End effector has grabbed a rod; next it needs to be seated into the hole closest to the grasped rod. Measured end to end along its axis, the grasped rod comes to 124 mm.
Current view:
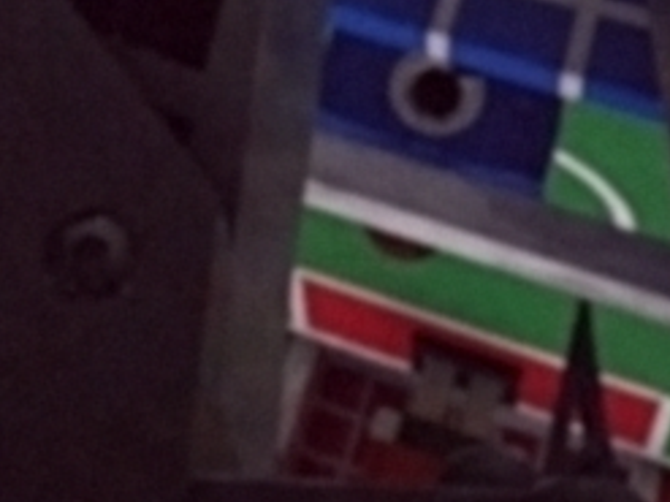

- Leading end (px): (468, 68)
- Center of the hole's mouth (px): (437, 89)
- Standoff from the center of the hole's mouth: 9.3 mm
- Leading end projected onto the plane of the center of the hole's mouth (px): (467, 104)
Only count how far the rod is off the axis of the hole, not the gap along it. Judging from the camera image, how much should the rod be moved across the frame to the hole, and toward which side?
3.9 mm toward the left
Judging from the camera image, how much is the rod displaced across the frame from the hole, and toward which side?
3.9 mm toward the right
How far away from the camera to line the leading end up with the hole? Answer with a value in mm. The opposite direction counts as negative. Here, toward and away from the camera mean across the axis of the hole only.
+1.8
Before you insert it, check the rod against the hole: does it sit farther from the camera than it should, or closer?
Closer
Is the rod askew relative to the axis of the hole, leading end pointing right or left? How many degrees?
Unclear from this view: somewhere between 16.0° left and 18.0° right. I'd look again from closer, or from another side.
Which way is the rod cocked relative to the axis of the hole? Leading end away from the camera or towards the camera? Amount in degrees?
Hard to tell from this view: probably between 31.0° towards and 4.0° away. I'd look again from closer, or from another side.
